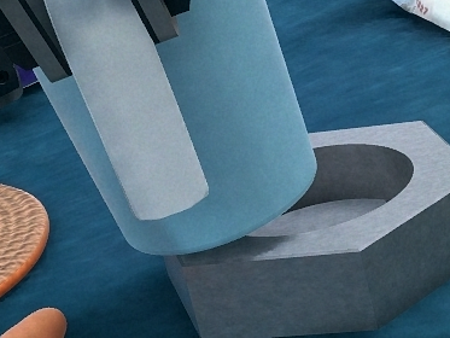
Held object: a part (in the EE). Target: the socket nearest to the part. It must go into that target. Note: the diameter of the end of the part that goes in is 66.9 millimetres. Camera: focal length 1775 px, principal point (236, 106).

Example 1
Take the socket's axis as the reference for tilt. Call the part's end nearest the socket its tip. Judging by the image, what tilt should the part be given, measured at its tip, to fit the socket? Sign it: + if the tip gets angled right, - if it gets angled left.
-8°

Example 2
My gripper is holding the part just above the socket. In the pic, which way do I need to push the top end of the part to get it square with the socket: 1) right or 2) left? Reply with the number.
1

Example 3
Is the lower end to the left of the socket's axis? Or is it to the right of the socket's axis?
left

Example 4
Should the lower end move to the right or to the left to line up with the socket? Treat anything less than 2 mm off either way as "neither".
right

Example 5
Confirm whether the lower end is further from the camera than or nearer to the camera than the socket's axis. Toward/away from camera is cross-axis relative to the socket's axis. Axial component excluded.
nearer

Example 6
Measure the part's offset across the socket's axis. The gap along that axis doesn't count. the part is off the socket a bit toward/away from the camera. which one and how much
toward, 10.3 mm

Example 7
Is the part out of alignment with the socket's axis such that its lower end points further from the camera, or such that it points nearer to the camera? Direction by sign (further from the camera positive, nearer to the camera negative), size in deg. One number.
1
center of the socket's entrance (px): (309, 188)
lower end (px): (223, 203)
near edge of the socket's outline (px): (322, 229)
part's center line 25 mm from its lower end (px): (193, 134)
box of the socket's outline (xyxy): [205, 143, 413, 236]
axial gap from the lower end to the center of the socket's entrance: 6.2 mm
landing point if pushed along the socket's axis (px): (227, 221)
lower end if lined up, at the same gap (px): (304, 170)
